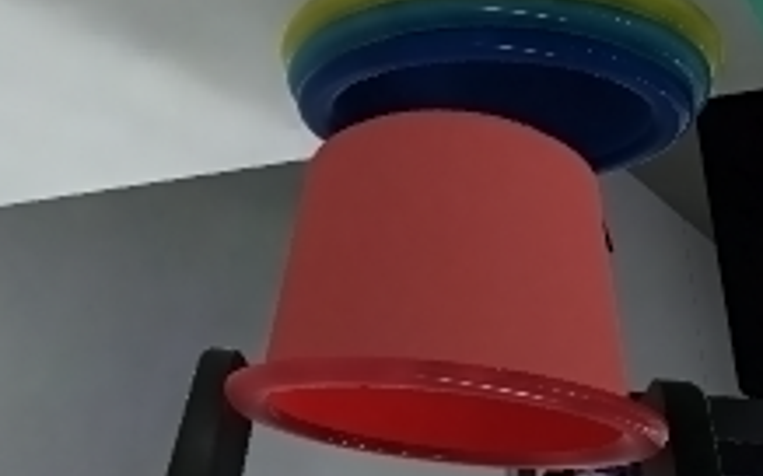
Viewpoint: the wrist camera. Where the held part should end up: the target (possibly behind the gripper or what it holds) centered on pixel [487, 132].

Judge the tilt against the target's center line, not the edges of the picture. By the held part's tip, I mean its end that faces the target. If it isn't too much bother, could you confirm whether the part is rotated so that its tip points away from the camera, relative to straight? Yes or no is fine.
Yes

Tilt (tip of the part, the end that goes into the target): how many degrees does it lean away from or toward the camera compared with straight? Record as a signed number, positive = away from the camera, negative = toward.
10°

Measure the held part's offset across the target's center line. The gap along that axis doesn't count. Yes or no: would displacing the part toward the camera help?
Yes

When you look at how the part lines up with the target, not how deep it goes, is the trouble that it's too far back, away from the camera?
Yes
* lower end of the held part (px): [450, 177]
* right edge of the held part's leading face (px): [590, 185]
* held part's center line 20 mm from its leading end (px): [445, 280]
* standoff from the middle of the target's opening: 7 mm
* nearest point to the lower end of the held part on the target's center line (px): [487, 166]
